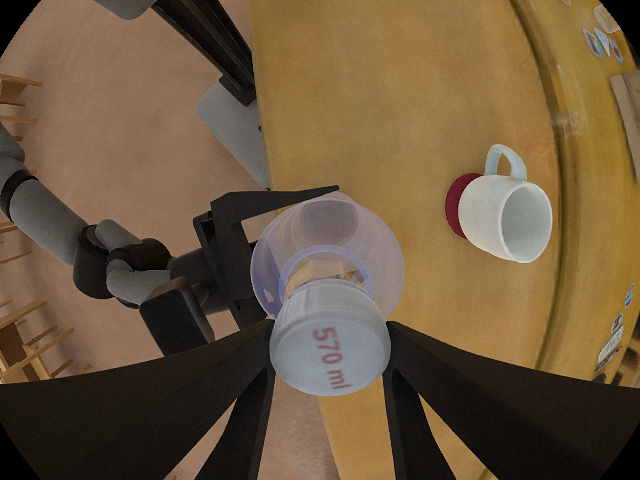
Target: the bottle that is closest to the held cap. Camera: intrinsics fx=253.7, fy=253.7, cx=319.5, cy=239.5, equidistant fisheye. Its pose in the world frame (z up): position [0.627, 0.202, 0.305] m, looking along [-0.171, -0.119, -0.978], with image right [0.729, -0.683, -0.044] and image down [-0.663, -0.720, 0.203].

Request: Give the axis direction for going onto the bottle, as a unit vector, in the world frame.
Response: [0.00, 0.00, -1.00]
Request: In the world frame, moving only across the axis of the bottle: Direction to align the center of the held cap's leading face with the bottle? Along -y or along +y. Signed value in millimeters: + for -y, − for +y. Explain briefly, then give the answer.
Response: Move right ≈ -2.1 mm, along [0.71, -0.70, 0.00]
Move farther from the camera ≈ -2.8 mm, along [-0.70, -0.71, 0.00]
y: -2.1 × -0.7 + -2.8 × -0.71 = 3.5 mm
=> -3.5
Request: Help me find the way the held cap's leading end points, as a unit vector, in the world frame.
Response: [0.05, 0.08, -1.00]
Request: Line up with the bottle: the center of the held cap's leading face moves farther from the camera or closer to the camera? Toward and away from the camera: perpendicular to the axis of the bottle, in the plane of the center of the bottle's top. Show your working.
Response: Leading end at (329, 322), bottle at (323, 311)
Gap along the axis ≈ 1.9 mm
Pushed straight on, it lands at (329, 319)
Its miss has a component of 7.4 px farther from the camera
Scale that way ≈ 2.65 px/mm
Offset = 7.4 / 2.65 = 2.8 mm
=> Closer
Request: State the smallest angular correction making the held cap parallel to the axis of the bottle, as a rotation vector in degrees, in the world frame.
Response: [-5, 3, 0]
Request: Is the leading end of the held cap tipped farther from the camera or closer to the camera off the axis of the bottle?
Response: Closer
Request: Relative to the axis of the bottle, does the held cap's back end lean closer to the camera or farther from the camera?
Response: Farther
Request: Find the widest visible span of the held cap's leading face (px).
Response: 99 px
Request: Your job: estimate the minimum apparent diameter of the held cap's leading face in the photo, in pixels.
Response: 80 px
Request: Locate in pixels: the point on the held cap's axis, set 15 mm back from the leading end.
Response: (330, 353)
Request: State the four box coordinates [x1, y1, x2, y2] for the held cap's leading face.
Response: [280, 277, 379, 357]
